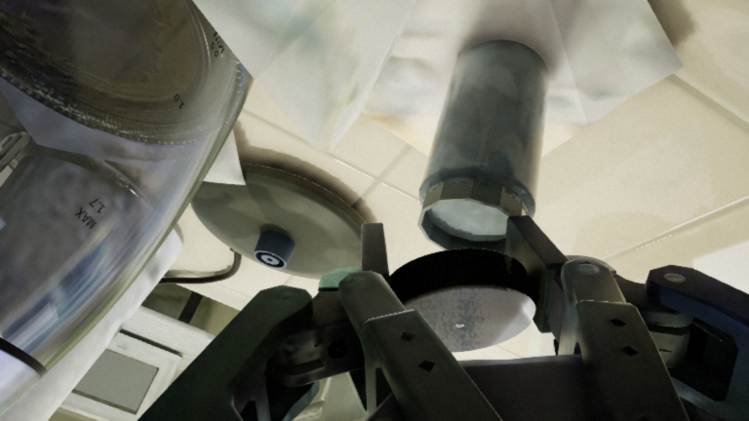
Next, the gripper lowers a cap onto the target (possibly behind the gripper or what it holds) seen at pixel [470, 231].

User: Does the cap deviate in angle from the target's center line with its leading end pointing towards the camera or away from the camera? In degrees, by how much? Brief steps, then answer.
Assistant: Leading end at (454, 287)
10 mm back along its center line: (459, 317)
If it were straight, that would be at (448, 317)
The difference has a component of 0.8 px towards the camera
At about 1.34 px/mm, that's 0.8 / 1.34 = 0.6 mm
Its back end leans asin(0.6 / 10) = 3° that way, so its leading end points away from the camera
Final answer: 3° away
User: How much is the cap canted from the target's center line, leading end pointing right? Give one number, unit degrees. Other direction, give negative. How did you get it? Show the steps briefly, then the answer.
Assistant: Leading end at (454, 287)
10 mm back along its center line: (459, 317)
If it were straight, that would be at (448, 317)
The difference has a component of 10.6 px right
At about 3.44 px/mm, that's 10.6 / 3.44 = 3.1 mm
Its back end leans asin(3.1 / 10) = 18° that way, so its leading end points left
Final answer: -18
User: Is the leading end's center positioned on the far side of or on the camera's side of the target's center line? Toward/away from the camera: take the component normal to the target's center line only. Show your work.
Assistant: Leading end at (454, 287), target at (470, 231)
Gap along the axis ≈ 28.4 mm
Pushed straight on, it lands at (468, 213)
Its miss has a component of 17.2 px towards the camera
Scale that way ≈ 1.61 px/mm
Offset = 17.2 / 1.61 = 10.7 mm
Final answer: Camera's side
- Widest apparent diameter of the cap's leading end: 146 px
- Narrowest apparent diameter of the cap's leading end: 70 px
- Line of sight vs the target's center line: 57°
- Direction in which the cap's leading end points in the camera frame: [-0.04, -0.79, 0.62]
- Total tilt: 18°
